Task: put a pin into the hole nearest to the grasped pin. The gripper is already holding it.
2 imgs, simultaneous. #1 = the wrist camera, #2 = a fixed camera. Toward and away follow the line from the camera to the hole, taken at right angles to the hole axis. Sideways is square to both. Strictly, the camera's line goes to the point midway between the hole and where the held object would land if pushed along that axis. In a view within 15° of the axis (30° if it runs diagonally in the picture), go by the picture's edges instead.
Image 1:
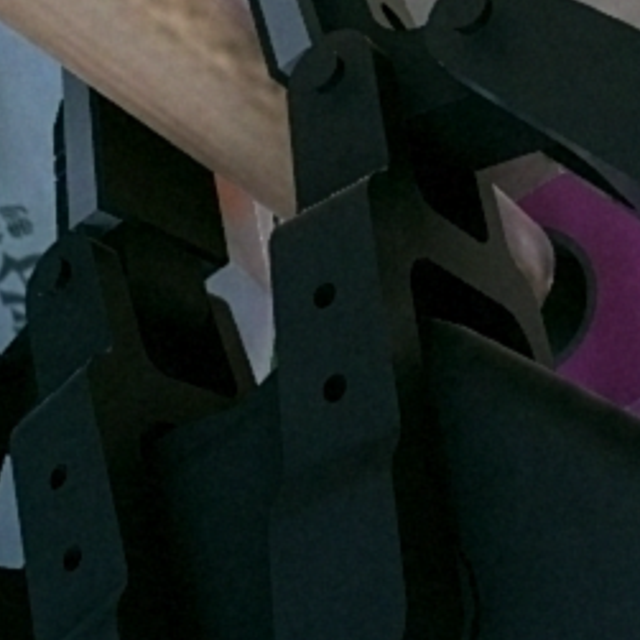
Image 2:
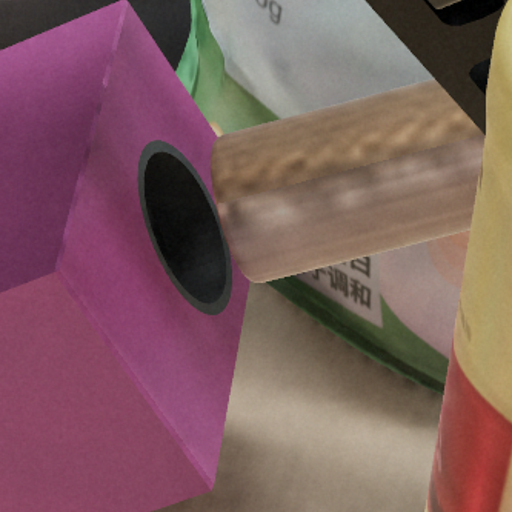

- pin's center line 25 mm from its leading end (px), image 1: [419, 221]
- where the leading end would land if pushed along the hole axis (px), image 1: [518, 300]
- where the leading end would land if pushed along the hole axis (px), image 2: [187, 228]
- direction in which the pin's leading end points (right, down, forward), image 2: [-0.94, 0.24, 0.25]
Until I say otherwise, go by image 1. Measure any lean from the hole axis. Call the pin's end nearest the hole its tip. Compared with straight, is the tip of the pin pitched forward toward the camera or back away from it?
The tip is pitched forward toward the camera.
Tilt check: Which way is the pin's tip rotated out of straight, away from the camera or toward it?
The tip is rotated 10° toward the camera.
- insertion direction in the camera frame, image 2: [-0.86, 0.32, 0.39]
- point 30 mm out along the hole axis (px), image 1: [447, 245]
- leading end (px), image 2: [234, 210]
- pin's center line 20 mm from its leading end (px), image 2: [340, 183]
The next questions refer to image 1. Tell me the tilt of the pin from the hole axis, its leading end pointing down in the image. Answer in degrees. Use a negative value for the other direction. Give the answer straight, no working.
1
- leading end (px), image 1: [496, 283]
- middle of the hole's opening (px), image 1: [520, 301]
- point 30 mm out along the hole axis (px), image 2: [331, 172]
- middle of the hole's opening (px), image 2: [185, 227]
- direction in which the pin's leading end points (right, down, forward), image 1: [0.56, 0.52, 0.65]
